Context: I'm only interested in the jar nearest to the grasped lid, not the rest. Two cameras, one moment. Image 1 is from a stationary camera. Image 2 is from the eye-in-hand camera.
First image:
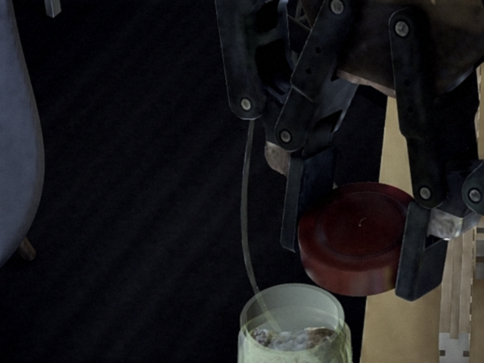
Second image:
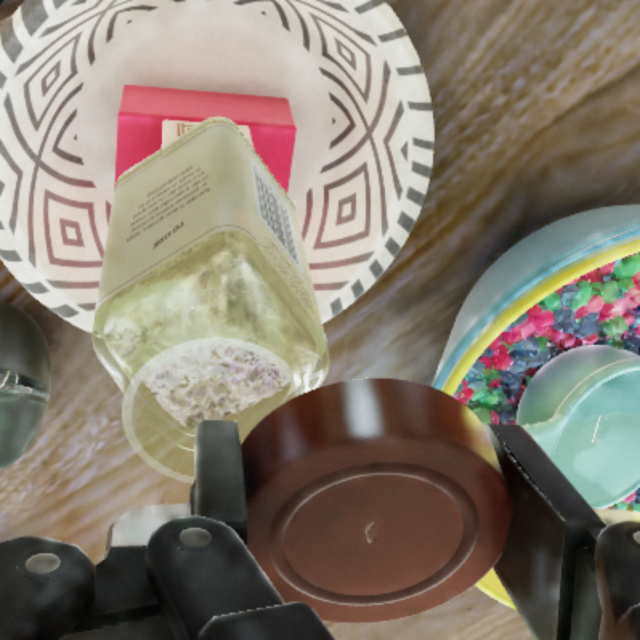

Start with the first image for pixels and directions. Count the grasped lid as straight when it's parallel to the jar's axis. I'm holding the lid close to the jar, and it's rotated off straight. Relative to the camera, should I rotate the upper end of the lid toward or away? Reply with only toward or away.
away
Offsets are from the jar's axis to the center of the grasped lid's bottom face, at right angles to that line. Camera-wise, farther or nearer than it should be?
Nearer
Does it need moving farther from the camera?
Yes.
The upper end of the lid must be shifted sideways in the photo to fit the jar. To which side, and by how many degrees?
Right, 3°
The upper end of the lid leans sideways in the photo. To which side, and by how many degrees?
Left, 3°
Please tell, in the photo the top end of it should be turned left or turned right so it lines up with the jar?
right
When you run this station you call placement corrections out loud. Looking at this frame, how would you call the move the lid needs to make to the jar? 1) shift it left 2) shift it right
1
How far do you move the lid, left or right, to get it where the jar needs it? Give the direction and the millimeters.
27.1 mm left
